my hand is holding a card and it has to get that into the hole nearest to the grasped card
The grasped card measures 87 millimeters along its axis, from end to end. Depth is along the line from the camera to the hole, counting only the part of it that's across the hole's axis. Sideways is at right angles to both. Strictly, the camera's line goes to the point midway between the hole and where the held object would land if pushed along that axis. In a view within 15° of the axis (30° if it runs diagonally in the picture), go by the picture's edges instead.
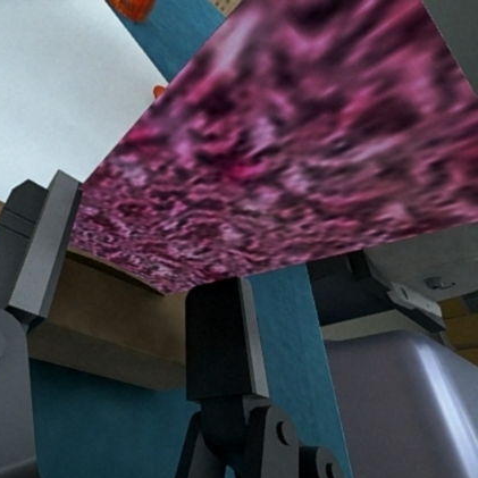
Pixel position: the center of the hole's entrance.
(105, 268)
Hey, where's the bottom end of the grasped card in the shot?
(109, 264)
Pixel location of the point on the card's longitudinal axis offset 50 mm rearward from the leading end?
(217, 213)
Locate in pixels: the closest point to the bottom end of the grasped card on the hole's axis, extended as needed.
(109, 264)
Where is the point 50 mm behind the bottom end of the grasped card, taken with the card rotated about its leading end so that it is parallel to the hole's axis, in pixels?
(212, 176)
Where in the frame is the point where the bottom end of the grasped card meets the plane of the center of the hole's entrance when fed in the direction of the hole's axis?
(105, 268)
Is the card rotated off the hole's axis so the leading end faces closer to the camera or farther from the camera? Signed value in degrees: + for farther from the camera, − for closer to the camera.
+8
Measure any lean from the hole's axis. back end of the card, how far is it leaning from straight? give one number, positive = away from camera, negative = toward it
-8°
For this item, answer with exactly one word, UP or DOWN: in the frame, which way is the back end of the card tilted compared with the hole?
DOWN
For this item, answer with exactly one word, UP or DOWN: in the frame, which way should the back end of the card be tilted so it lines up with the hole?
UP
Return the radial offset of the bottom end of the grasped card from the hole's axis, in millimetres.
0.2 mm
